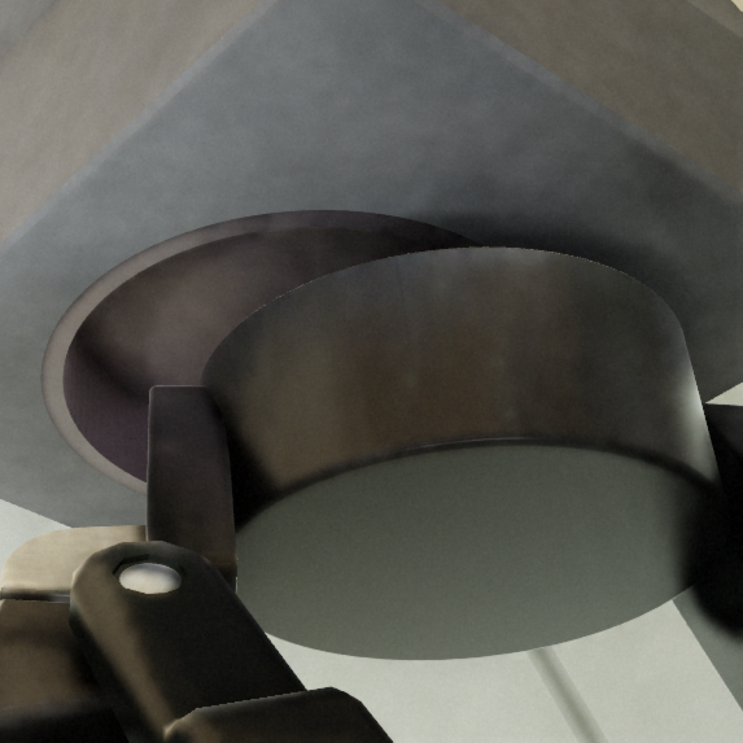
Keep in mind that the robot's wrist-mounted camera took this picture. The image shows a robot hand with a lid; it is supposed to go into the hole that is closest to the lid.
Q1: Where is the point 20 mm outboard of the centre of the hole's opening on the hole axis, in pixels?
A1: (310, 546)
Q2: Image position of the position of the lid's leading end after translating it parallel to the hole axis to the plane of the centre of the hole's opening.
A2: (427, 338)
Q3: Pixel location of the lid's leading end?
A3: (434, 383)
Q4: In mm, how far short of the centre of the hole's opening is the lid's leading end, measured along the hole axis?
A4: 6 mm
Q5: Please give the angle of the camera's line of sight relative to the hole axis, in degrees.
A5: 54.6
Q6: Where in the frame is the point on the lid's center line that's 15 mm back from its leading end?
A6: (458, 518)
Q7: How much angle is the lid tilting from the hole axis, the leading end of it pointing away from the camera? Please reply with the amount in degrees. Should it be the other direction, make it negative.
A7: -5.1
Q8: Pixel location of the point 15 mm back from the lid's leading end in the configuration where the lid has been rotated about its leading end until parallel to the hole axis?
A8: (456, 511)
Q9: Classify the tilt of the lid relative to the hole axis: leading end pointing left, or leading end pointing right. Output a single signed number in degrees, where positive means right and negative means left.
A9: -0.6
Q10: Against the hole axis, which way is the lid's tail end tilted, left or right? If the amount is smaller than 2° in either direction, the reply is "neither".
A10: neither
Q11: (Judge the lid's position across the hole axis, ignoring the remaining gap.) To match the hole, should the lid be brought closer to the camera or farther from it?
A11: Farther
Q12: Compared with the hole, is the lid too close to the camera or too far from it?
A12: Too close
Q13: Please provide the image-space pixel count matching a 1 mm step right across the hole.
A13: 9.1
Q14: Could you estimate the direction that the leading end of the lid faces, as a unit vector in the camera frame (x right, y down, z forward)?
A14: [0.00, -0.75, 0.66]
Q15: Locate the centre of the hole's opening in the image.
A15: (295, 382)
